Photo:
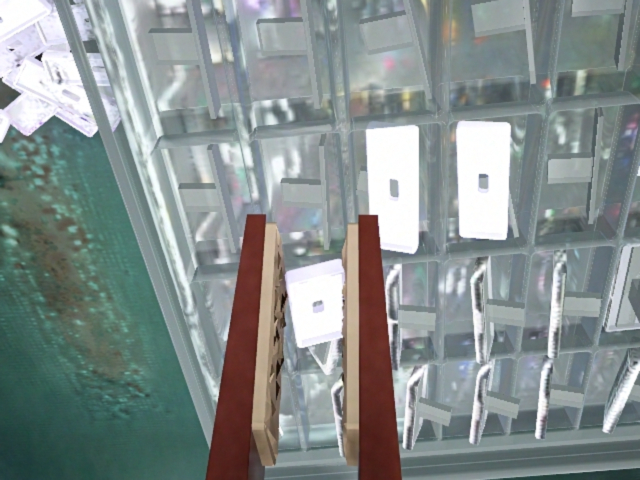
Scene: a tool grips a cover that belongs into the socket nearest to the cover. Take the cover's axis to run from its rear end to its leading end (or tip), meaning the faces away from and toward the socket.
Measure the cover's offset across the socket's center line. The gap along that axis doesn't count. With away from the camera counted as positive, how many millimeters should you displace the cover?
-2 mm
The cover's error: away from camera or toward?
Away from the camera.
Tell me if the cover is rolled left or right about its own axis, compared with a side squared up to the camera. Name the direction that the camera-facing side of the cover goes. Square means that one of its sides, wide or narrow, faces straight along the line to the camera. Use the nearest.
Right
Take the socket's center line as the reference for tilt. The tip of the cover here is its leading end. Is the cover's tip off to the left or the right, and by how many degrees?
The left, 13°
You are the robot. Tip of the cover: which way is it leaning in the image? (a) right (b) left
b
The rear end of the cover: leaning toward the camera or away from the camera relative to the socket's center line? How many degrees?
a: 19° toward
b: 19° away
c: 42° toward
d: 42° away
b
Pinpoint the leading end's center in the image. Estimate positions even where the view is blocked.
(316, 300)
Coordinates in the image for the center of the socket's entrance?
(303, 206)
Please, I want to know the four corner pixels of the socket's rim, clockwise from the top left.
(247, 141), (339, 132), (352, 262), (272, 269)
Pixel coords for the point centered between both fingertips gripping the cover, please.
(314, 250)
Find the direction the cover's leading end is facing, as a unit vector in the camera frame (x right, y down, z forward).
[-0.25, -0.85, 0.47]
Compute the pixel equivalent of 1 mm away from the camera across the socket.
3.1
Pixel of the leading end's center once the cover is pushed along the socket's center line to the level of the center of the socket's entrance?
(313, 212)
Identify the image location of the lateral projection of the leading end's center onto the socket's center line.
(305, 294)
